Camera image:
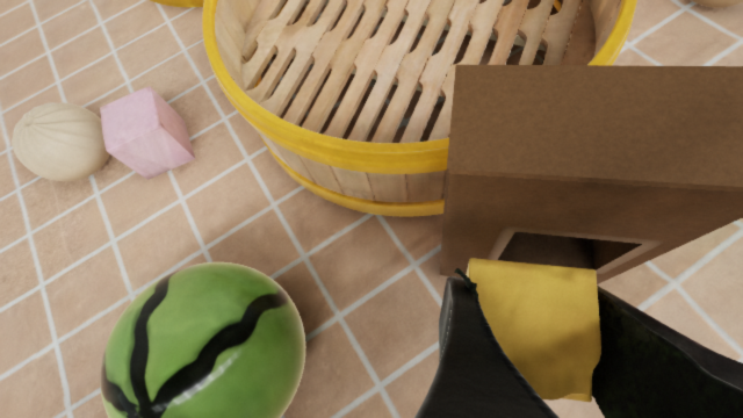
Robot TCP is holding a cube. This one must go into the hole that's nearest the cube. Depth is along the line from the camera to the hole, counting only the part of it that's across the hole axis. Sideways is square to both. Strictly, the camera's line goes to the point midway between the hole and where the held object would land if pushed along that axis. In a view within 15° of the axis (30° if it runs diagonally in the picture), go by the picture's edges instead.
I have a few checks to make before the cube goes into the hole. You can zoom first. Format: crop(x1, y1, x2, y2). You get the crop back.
crop(310, 58, 670, 418)
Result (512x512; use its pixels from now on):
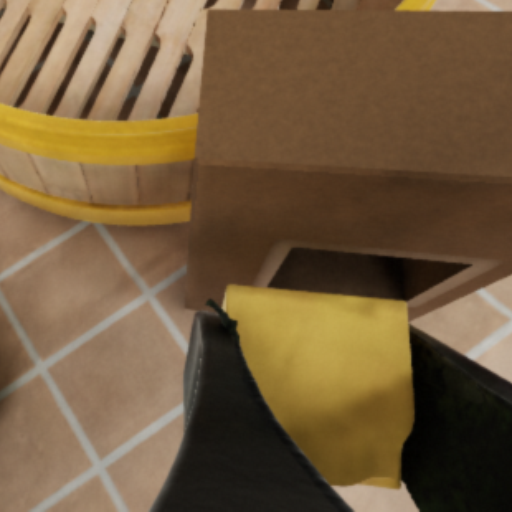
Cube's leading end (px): (299, 304)
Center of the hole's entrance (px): (354, 277)
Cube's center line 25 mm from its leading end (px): (298, 419)
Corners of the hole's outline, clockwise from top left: (292, 246), (475, 263), (404, 302), (266, 287)
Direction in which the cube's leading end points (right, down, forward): [0.13, -0.95, 0.29]
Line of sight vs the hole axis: 74°
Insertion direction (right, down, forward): [0.15, -0.92, 0.35]
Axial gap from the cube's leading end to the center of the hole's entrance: 10.7 mm
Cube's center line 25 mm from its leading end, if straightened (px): (298, 419)
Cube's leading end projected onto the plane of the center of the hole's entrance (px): (300, 260)
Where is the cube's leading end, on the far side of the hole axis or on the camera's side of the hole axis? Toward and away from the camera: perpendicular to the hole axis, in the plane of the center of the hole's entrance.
Camera's side
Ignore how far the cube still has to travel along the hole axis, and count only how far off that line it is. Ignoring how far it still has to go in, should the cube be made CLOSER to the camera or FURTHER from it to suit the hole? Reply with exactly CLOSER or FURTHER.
FURTHER
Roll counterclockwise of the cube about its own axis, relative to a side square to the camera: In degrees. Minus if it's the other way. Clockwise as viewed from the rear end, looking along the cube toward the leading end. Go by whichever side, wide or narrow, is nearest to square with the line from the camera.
-9
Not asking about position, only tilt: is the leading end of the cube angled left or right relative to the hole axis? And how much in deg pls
0°
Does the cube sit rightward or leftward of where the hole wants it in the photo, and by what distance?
Leftward, 12.0 mm
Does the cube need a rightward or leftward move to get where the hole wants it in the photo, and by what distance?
Rightward, 12.0 mm
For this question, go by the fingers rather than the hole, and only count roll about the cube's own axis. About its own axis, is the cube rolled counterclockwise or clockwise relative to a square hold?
Counterclockwise
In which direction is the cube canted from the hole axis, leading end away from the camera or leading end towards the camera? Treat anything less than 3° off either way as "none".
Towards
